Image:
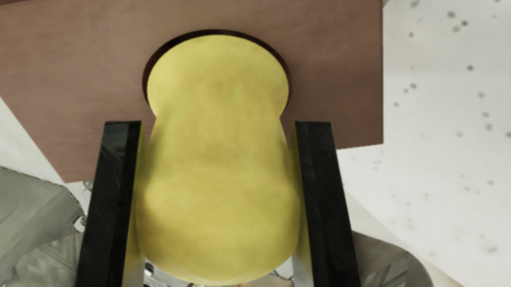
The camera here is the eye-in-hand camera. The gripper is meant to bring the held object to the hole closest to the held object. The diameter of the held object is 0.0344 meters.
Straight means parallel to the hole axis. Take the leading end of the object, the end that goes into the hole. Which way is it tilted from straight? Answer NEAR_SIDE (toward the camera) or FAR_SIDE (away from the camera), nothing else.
FAR_SIDE

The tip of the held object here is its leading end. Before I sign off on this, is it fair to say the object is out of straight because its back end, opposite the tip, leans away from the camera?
No

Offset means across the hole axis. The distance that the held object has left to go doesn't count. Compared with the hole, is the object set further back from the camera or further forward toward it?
Further forward

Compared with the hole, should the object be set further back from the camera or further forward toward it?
Further back

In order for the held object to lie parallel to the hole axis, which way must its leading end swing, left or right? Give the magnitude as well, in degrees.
2° right

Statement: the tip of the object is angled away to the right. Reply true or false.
false

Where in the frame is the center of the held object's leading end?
[217, 93]

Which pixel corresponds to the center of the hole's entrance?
[217, 90]

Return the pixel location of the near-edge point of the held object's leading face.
[220, 33]

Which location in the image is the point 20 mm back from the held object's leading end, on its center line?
[217, 151]

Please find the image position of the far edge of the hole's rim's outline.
[215, 139]

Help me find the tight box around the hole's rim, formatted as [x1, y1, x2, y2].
[142, 29, 292, 139]

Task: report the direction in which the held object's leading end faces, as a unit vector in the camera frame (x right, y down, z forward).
[-0.01, -0.67, 0.74]

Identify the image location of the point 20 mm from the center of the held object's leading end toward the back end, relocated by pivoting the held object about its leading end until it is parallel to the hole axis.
[215, 156]

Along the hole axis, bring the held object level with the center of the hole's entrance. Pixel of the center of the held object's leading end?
[218, 88]
